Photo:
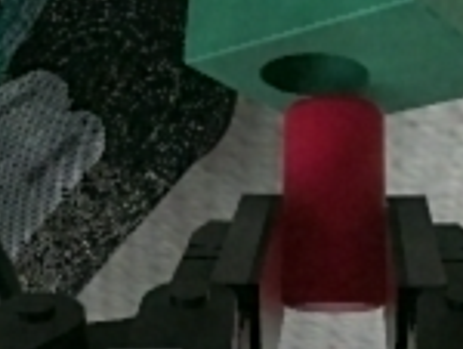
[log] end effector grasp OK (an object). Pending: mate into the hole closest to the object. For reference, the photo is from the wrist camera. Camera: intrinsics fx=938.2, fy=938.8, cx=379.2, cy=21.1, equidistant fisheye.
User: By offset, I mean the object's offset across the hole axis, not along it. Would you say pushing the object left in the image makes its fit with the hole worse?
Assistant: No

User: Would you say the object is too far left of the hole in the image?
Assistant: No

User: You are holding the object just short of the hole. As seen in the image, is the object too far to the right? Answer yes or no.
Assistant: Yes

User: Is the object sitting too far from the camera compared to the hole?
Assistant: Yes

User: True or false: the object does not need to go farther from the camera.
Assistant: True

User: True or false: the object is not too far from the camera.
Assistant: False
